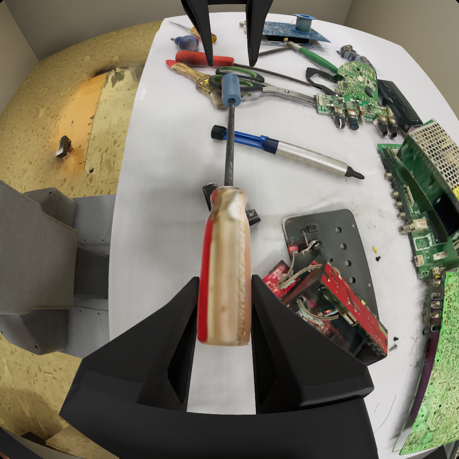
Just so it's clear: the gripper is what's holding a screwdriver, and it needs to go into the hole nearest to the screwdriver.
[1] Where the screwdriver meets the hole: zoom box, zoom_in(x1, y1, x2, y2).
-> zoom_in(180, 50, 280, 150)
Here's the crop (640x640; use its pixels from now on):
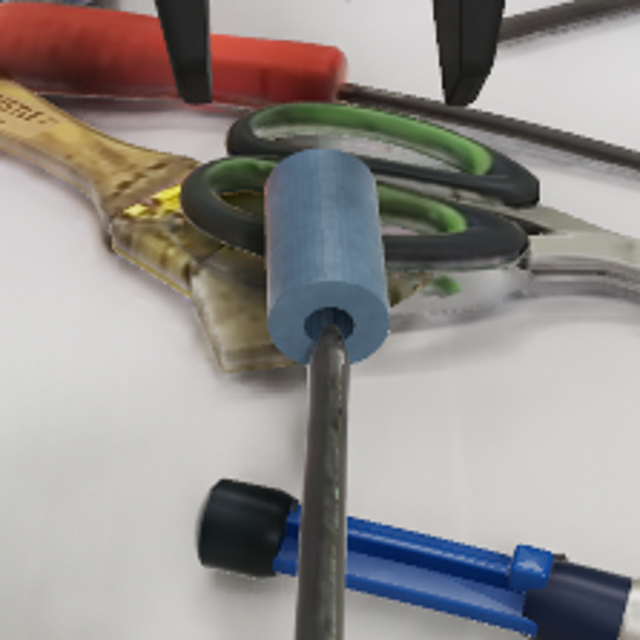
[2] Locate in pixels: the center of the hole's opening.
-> (329, 325)
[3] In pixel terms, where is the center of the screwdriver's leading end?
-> (331, 332)
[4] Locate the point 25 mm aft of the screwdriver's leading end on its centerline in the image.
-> (327, 408)
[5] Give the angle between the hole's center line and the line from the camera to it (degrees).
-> 40
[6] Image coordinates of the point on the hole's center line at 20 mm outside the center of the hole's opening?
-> (334, 406)
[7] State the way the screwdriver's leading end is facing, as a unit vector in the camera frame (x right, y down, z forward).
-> [0.03, -0.87, 0.49]
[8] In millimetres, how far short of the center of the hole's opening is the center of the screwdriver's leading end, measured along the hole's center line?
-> 2.3 mm
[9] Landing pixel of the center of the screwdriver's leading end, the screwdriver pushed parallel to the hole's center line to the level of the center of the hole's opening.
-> (330, 323)
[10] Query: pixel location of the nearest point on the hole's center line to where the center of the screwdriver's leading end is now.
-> (329, 334)
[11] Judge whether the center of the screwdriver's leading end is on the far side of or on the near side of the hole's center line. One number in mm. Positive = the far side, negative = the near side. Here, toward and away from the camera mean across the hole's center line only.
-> -0.4
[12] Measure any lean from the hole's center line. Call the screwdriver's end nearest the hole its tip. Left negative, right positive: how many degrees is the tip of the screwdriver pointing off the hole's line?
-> 3°
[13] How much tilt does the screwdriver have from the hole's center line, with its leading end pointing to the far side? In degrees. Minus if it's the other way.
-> +13
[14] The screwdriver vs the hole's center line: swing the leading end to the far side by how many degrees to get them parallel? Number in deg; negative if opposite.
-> -13
